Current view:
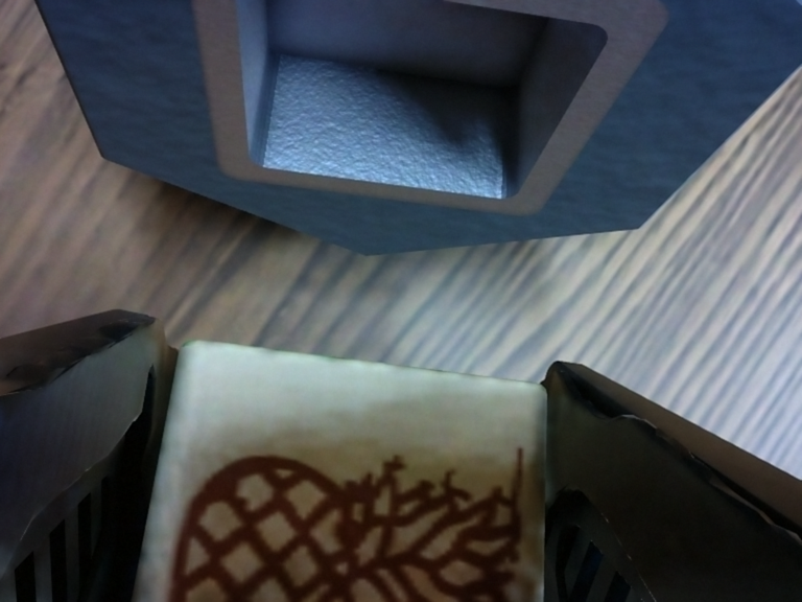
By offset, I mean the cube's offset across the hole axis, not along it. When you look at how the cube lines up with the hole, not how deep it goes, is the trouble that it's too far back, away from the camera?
No
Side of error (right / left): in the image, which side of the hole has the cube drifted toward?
Left
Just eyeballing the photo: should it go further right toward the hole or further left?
It should go further right.
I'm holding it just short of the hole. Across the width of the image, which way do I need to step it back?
To the right.
